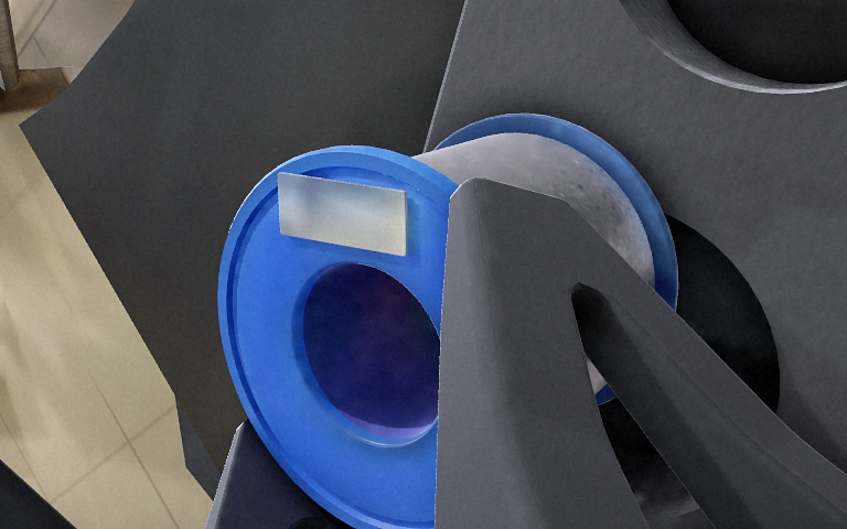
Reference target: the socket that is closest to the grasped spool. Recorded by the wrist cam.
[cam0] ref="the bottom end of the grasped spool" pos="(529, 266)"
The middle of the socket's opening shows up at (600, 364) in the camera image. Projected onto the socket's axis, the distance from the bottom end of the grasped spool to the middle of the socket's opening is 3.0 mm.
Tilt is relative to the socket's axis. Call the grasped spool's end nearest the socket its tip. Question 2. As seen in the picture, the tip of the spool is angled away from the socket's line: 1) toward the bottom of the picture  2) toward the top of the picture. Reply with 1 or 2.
2

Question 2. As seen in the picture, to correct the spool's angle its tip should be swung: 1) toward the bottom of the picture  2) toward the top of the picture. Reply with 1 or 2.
1

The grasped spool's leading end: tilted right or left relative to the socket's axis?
right

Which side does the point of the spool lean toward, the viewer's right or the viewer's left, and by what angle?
The viewer's right, 3.3°

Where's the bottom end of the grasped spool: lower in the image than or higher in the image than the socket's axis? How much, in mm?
14.9 mm higher
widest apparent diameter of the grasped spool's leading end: 307 px
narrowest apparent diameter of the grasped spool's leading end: 261 px
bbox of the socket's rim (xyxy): [453, 198, 779, 520]
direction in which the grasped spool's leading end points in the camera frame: [0.56, -0.26, 0.79]
